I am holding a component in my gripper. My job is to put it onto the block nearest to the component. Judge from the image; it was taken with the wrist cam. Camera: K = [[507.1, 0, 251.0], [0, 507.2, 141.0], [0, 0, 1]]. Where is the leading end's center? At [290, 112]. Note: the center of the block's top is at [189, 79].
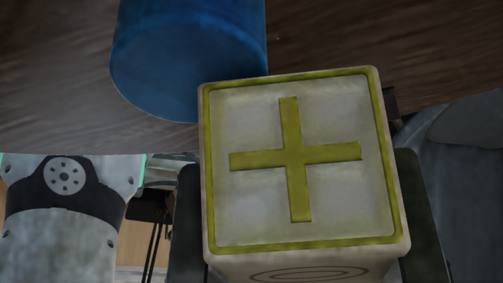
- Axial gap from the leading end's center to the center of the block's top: 5.3 mm
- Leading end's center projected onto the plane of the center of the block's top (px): [288, 90]
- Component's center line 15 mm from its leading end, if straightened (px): [295, 183]

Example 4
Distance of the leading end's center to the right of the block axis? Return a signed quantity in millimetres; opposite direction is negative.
18.9

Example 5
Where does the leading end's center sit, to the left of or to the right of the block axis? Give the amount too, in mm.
Right, 18.9 mm

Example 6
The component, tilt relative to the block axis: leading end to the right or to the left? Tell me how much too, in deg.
Left, 1°

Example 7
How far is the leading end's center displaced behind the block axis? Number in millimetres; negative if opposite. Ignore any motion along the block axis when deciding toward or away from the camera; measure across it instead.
3.4

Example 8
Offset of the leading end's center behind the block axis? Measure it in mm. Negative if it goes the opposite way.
3.4

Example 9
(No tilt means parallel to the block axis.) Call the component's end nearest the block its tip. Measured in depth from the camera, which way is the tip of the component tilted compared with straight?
Toward the camera

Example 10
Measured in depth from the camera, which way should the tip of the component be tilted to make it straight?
Away from the camera
